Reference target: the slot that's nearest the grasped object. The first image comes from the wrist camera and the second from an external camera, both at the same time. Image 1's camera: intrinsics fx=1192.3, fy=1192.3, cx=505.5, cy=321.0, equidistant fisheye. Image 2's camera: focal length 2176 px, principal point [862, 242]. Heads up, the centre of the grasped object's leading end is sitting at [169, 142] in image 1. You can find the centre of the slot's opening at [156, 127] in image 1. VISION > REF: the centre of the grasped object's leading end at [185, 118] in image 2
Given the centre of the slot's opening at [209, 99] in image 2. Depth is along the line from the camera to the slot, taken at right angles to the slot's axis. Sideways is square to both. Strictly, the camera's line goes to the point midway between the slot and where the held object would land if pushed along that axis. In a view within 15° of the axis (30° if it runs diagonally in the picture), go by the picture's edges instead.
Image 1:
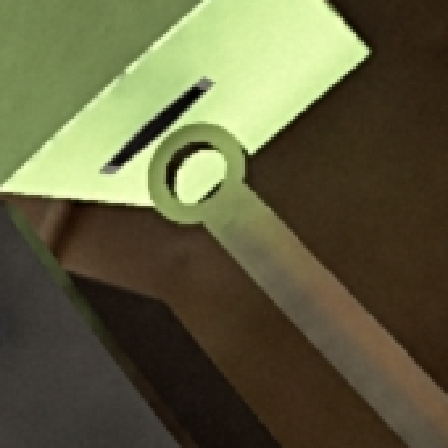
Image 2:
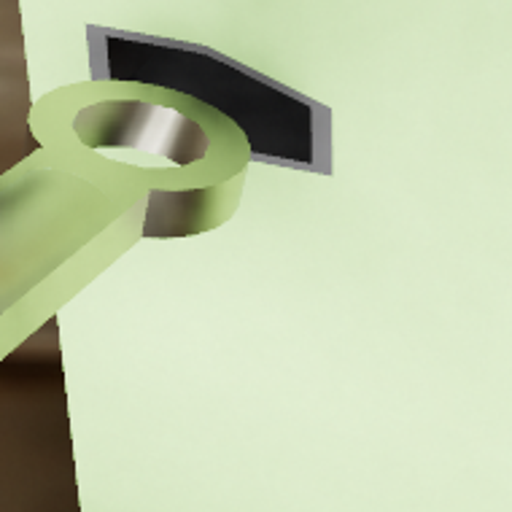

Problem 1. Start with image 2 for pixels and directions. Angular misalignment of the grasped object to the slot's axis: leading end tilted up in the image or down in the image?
down

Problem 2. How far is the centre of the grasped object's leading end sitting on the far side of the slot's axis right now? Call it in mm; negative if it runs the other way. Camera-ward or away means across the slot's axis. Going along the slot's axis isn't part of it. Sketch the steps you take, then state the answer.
Image 2: leading end at [185, 118], slot at [209, 99]
Image 1: leading end at [169, 142], slot at [156, 127]
Let g be the gap along the axis, d the offset away from image 2's camera, and s the offset downward in image 2
s ≈ -0.2 mm
In image 2 it looks 2.4 mm out along the axis: 0.75 g + 0.66 d = 2.4
In image 1 it looks 3.3 mm out along the axis: 0.96 g + 0.26 d + 0.12 s = 3.3
Solving: g = 3.6 mm, d = -0.4 mm
Answer: -0.4

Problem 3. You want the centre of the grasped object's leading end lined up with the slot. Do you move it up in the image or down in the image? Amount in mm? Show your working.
Leading end at [185, 118], slot at [209, 99]
Gap along the axis ≈ 3.5 mm
Pushed straight in, it lands at [209, 96]
Its miss has a component of 2.1 px up in the image
Scale that way ≈ 12.36 px/mm
Offset = 2.1 / 12.36 = 0.2 mm
Answer: down, 0.2 mm

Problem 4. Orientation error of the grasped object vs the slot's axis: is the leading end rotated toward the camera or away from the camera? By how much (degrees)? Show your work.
If it were straight, the grasped object would be seen about 49° from end-on
It's seen about 35° from end-on
Its rear end leans 49 - 35 = 14° toward the camera, so its leading end points away from the camera
Answer: away, 14°
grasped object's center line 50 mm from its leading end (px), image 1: [371, 360]
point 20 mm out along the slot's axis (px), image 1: [230, 221]
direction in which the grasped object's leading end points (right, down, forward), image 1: [-0.69, -0.69, 0.21]
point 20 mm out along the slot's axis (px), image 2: [64, 234]
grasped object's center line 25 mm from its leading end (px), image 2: [26, 244]
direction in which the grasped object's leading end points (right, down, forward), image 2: [0.18, -0.41, 0.89]
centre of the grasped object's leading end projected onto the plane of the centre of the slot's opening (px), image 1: [156, 126]
